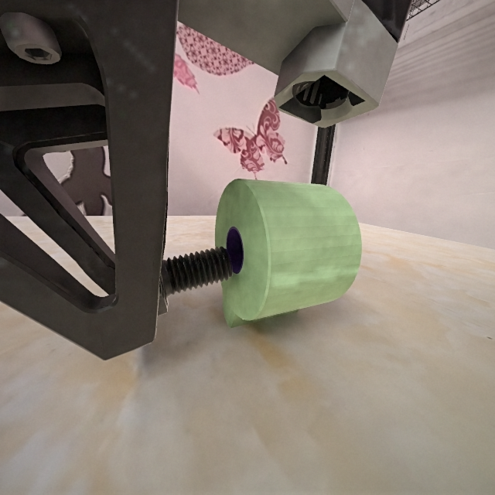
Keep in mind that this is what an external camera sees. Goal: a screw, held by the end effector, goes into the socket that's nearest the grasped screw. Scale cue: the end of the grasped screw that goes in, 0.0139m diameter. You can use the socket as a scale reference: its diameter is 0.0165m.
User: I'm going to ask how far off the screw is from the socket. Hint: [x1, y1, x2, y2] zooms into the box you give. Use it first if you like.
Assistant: [110, 180, 260, 330]
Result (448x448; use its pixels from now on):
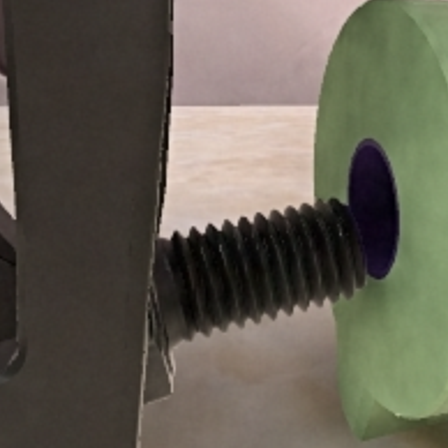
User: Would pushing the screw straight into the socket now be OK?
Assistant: Not yet. Swing the screw's back end 8 degrees toward the top of the picture and 4 degrees toward the viewer, pivoting on its leading end. Shift the screw 4.3 mm toward the top of the picture and 4.7 mm toward the viewer. Then slide it straight in.
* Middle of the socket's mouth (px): (370, 208)
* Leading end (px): (351, 243)
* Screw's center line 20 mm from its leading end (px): (197, 280)
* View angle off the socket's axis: 69 degrees
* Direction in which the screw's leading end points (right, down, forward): [0.91, -0.20, 0.36]
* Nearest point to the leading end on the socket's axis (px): (360, 209)
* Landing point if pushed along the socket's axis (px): (361, 242)
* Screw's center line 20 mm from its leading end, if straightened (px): (194, 259)
